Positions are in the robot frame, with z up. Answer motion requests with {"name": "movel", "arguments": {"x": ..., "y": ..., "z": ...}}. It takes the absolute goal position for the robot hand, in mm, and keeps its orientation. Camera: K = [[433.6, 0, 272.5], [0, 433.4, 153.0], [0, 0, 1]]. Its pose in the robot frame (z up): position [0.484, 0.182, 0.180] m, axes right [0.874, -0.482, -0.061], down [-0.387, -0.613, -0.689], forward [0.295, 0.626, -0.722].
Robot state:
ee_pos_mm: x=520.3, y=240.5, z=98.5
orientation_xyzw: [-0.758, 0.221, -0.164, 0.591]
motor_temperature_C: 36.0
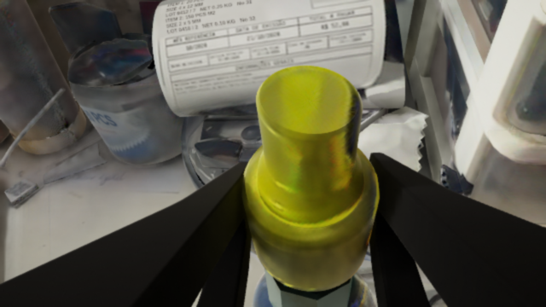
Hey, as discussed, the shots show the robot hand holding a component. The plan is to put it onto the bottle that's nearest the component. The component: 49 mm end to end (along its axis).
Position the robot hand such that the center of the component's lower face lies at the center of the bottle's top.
{"name": "movel", "arguments": {"x": 519.2, "y": 238.5, "z": 92.6}}
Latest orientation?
[-0.758, 0.221, -0.164, 0.591]
